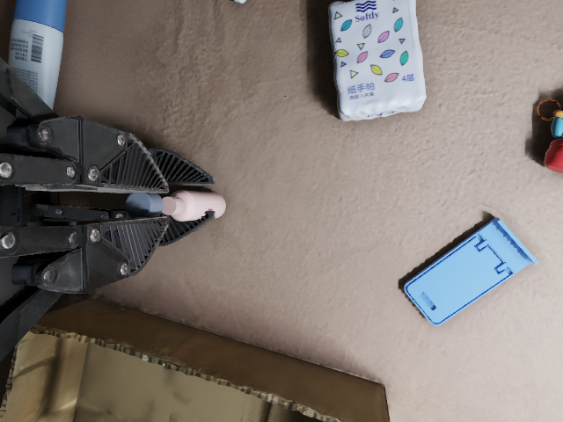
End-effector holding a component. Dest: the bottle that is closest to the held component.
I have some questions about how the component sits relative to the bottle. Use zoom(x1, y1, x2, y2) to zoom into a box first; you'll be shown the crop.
zoom(120, 170, 220, 270)
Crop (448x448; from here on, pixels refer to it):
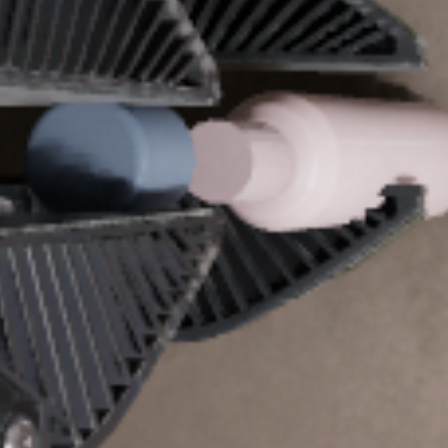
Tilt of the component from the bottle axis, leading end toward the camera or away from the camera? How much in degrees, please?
Away, 9 degrees
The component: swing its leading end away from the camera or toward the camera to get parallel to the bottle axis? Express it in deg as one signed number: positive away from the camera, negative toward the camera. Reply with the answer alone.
-9
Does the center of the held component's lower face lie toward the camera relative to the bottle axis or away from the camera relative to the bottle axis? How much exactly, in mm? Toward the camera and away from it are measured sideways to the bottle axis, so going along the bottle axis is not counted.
Toward, 2.5 mm
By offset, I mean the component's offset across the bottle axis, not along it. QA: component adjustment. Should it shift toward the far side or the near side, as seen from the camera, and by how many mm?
Far side, 2.5 mm
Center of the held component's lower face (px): (140, 158)
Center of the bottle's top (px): (215, 161)
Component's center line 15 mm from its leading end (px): (82, 159)
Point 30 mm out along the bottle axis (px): (81, 161)
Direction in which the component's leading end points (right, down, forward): [0.08, -0.02, 1.00]
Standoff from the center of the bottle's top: 21.7 mm
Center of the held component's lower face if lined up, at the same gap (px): (122, 161)
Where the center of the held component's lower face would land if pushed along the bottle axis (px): (231, 158)
